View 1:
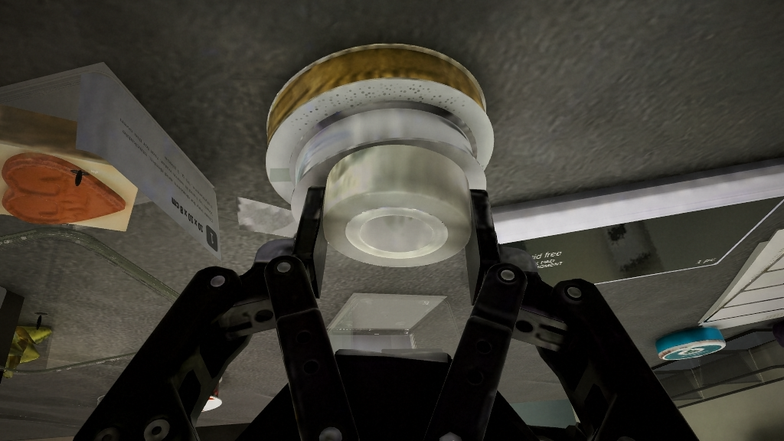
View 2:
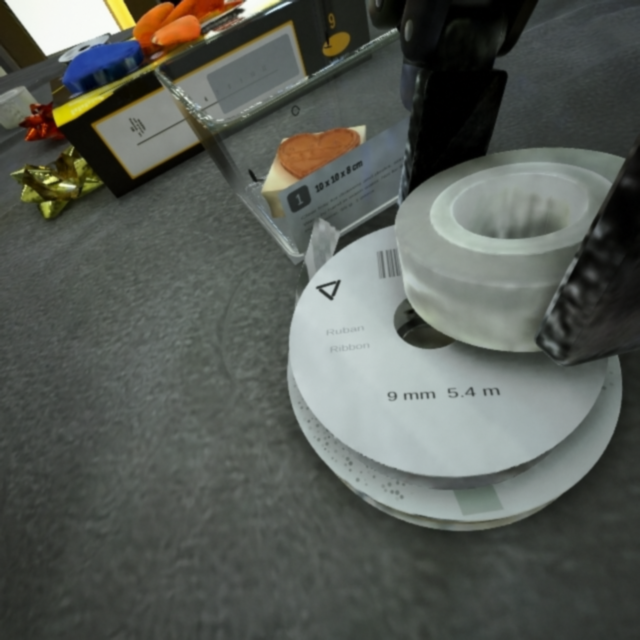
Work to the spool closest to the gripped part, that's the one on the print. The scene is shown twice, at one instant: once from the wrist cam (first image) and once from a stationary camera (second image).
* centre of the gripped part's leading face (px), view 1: x=394, y=189
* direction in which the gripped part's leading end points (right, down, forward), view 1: [0.03, -0.85, 0.52]
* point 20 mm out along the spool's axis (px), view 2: x=427, y=270
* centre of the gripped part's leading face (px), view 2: x=505, y=268
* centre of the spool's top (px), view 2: x=428, y=318
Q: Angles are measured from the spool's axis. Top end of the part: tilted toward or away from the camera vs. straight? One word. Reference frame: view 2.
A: away
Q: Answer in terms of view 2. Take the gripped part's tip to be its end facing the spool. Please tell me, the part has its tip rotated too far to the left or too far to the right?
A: Too far to the right.
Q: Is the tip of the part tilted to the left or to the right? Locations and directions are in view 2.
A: The tip is tilted to the right.
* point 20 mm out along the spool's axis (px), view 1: x=396, y=245
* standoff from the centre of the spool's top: 8 mm
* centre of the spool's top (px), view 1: x=390, y=203
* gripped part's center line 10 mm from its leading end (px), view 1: x=394, y=212
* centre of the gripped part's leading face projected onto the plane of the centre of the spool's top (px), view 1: x=392, y=173
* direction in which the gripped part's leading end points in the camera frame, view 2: [0.28, 0.67, 0.68]
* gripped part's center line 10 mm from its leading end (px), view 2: x=508, y=237
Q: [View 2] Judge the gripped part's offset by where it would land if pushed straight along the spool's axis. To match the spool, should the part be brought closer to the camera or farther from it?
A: Closer
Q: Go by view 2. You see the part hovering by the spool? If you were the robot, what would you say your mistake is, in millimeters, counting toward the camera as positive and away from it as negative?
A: -13 mm
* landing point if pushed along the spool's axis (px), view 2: x=501, y=287
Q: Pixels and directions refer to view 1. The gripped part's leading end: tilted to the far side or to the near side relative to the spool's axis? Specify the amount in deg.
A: far side, 2°
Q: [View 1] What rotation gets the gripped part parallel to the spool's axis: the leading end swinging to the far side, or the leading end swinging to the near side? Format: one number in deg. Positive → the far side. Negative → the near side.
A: -2
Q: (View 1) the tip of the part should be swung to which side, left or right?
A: left
